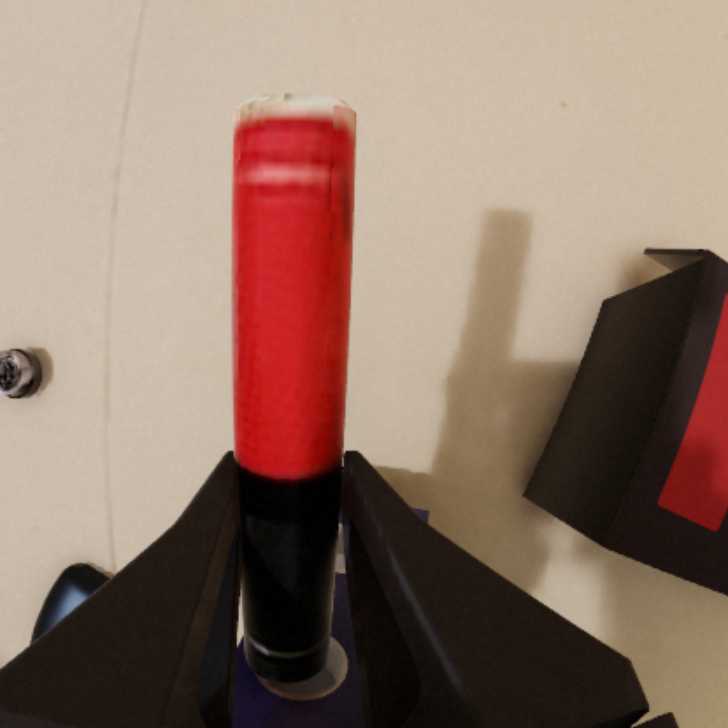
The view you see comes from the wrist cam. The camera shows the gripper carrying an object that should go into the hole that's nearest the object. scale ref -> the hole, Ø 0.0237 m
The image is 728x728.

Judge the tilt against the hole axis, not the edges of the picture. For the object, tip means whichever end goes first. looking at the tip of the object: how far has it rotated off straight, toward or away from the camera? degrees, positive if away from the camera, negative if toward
-4°
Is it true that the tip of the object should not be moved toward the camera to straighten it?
Yes
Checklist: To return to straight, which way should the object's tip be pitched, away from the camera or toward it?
The tip should be pitched 4° away from the camera.
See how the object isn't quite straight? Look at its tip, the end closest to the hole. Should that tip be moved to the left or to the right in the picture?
Left
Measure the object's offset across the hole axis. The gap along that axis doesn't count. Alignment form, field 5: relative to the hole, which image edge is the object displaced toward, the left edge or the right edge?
Left edge
